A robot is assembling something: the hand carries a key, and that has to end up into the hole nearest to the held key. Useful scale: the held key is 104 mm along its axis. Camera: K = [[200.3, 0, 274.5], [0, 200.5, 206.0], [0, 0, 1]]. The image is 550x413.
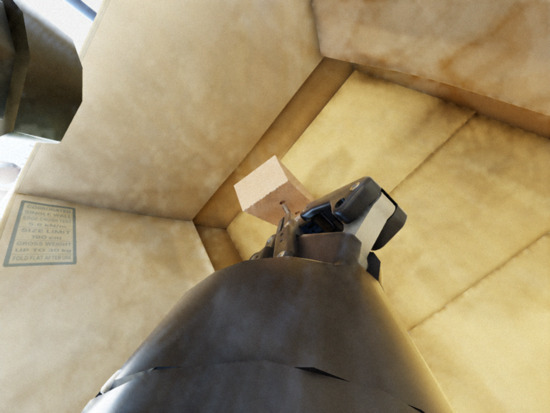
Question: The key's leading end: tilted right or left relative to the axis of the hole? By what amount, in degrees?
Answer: Can't tell exactly from this view: probably between 19° left and 9° right. A closer look or another angle would help.
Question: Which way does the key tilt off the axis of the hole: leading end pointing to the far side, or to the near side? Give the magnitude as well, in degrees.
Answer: Hard to tell from this view: somewhere between 1° to the near side and 50° to the far side. A closer look or another angle would help.
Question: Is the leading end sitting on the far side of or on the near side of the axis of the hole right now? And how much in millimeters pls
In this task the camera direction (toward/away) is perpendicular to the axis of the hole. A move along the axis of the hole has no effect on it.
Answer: 4.4 mm to the far side
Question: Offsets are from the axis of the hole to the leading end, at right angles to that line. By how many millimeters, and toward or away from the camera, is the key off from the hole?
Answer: 4.4 mm away from the camera.
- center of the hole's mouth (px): [282, 202]
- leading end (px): [284, 206]
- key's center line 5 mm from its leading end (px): [286, 209]
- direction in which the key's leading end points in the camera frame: [-0.39, -0.70, 0.60]
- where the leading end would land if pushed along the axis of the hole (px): [283, 204]
